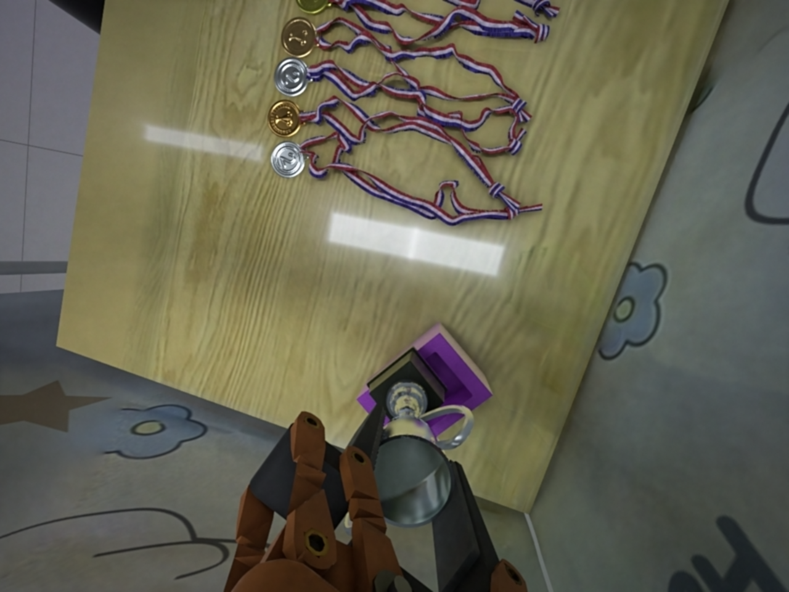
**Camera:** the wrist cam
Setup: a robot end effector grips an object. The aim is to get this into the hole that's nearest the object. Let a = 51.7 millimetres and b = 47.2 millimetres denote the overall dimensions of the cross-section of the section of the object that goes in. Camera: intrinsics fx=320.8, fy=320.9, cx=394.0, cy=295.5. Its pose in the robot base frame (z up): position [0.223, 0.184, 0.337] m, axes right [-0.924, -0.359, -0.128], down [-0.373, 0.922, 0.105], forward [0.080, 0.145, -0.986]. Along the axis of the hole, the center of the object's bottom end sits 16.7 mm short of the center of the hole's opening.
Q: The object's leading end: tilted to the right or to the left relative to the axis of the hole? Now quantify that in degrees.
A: 3 degrees left
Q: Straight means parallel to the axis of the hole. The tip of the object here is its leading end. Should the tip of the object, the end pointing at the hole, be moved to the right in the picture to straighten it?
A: Yes
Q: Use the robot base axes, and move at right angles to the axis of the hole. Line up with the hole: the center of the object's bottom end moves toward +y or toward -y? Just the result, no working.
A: +y
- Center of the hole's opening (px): (429, 392)
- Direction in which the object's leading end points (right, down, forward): [0.06, -0.02, 1.00]
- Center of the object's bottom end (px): (407, 384)
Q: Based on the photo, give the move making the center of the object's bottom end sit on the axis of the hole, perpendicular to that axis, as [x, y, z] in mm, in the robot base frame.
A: [-22.8, 4.6, 0.0]
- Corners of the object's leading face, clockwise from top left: (366, 381), (413, 344), (447, 387), (401, 424)
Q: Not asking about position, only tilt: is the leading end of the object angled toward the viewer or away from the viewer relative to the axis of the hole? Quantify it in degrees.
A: 5 degrees away
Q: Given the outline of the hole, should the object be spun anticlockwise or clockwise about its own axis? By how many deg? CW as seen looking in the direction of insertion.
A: 1 degree anticlockwise
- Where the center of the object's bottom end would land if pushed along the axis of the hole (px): (408, 377)
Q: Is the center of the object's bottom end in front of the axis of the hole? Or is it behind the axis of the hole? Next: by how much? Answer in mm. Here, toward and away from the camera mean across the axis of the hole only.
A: 10.1 mm in front
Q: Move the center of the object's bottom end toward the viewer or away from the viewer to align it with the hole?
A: Away
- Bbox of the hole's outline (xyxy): [387, 350, 473, 432]
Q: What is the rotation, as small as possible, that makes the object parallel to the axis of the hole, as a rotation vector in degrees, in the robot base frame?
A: [-6, 2, 0]
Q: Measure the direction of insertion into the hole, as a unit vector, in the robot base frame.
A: [0.00, 0.00, -1.00]
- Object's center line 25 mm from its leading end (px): (406, 394)
